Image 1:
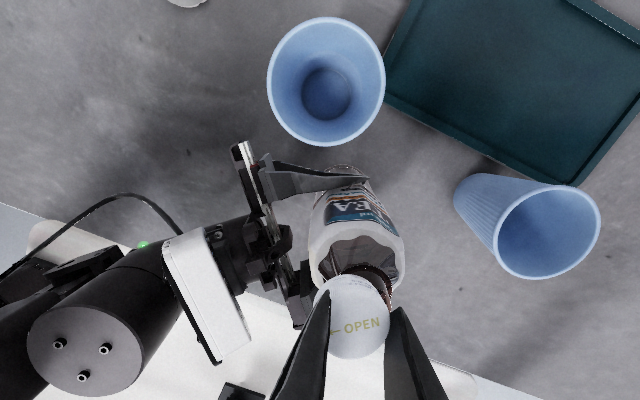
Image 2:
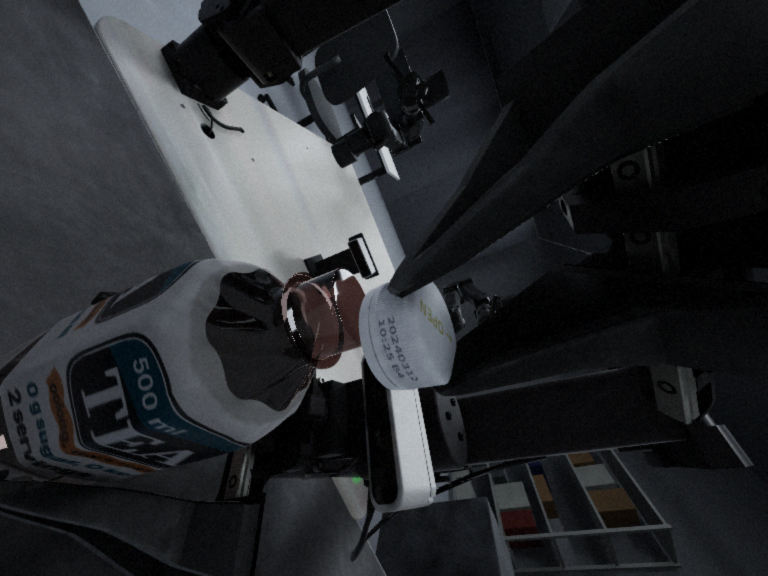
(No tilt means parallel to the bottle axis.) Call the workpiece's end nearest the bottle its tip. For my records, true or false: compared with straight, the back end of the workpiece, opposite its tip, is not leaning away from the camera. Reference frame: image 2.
True

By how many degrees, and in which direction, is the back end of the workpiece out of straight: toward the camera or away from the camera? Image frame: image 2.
12°, toward the camera

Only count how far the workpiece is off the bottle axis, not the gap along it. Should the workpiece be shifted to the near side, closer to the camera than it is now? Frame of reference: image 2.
Yes

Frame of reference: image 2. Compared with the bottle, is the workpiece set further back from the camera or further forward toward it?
Further back

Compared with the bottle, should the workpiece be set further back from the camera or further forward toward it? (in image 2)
Further forward

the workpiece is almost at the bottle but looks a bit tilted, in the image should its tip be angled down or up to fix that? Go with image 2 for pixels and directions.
its tip should be angled down.

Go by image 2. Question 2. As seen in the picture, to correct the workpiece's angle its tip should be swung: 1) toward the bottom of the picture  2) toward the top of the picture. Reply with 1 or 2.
1

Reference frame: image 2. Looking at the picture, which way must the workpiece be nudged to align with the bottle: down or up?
Up
